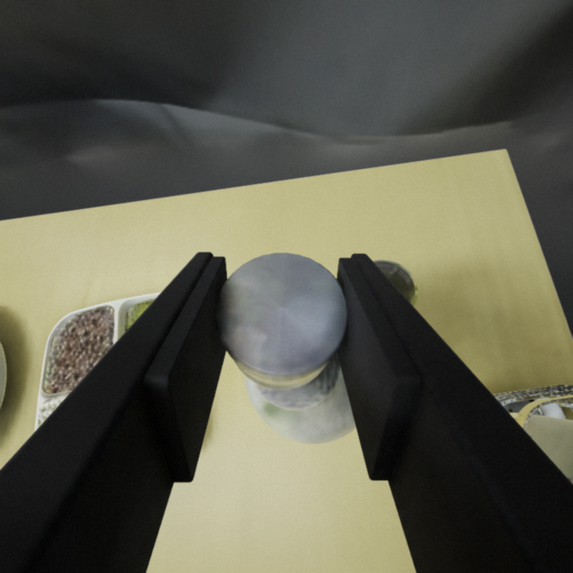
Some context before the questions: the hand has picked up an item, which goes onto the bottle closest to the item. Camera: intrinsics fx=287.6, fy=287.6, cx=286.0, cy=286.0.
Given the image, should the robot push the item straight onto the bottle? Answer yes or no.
No. Swing the item's tail end 10.4° to the left and 7.2° toward the bottom of the picture, pivoting on its leading end. Shift the item 3 mm to the right and 6 mm toward the bottom of the picture. Then slide it straight on.
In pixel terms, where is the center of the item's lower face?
(281, 336)
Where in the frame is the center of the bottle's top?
(293, 360)
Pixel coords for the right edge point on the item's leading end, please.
(332, 337)
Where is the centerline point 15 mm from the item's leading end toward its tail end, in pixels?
(282, 318)
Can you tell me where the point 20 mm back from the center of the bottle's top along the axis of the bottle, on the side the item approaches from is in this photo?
(282, 353)
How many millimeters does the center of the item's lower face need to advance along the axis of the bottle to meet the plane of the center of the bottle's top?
Can't tell exactly when looking along the axis: probably 2 to 13 mm. A look from the side would help.
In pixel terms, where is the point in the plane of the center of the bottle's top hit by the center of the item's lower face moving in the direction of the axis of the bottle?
(285, 339)
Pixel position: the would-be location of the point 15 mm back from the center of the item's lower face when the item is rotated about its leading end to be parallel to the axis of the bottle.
(270, 326)
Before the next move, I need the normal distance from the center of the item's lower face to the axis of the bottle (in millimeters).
7 mm
